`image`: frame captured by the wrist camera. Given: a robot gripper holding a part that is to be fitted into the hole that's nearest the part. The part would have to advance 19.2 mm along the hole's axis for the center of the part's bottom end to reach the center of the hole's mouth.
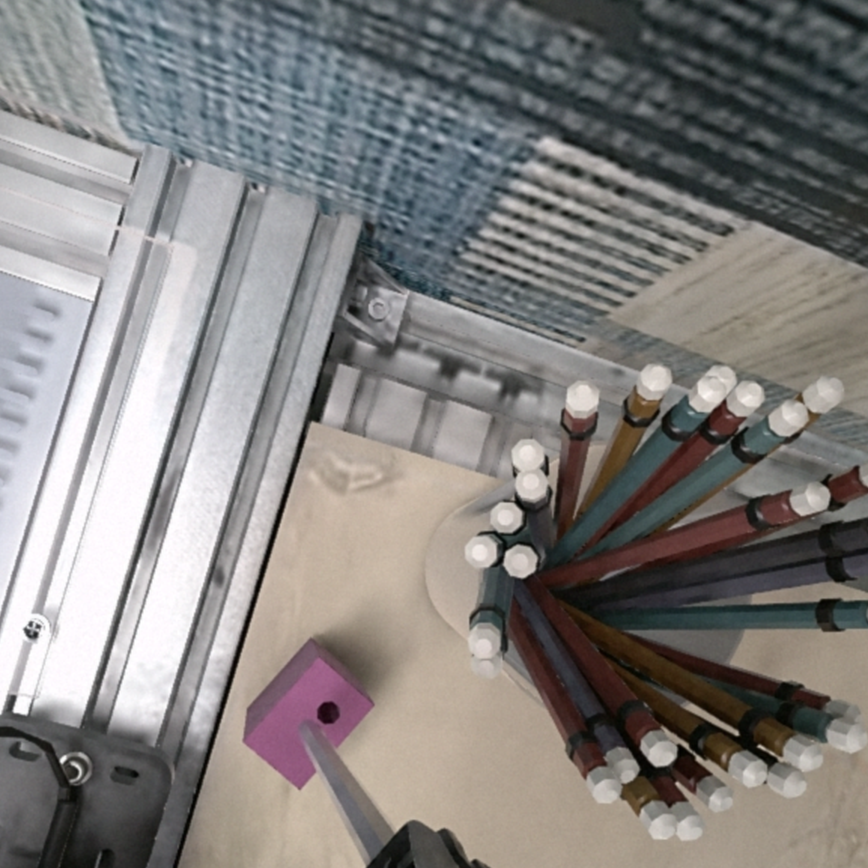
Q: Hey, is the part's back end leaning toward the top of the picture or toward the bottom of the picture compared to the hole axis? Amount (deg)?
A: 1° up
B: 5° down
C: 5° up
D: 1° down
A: C

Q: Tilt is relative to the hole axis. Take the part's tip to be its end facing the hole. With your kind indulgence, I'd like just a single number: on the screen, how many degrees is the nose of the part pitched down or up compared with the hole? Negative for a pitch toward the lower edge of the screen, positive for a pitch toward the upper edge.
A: -5°

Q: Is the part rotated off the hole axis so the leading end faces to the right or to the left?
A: Left

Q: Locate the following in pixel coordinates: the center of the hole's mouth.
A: (328, 712)

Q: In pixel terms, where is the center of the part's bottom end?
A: (308, 729)

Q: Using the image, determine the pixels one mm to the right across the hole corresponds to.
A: 2.9

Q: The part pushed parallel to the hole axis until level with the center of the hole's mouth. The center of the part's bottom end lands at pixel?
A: (305, 717)

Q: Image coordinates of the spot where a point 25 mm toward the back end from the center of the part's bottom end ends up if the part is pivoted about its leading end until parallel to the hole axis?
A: (312, 749)

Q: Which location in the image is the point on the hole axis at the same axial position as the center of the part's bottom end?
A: (332, 725)
